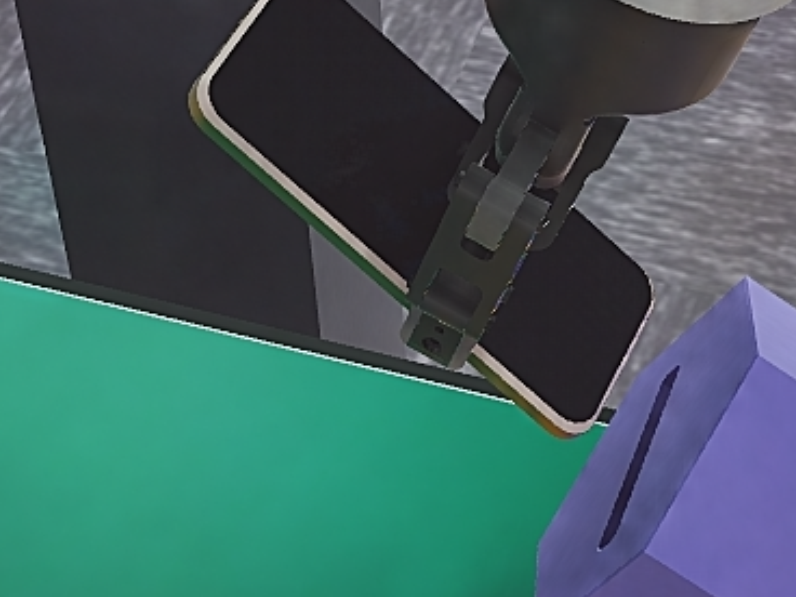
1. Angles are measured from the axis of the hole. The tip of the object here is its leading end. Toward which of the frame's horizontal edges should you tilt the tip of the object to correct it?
Toward the top edge
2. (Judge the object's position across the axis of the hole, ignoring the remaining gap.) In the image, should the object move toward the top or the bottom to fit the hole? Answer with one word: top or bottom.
bottom
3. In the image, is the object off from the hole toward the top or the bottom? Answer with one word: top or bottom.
top
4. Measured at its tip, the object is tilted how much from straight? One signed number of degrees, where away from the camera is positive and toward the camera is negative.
+4°
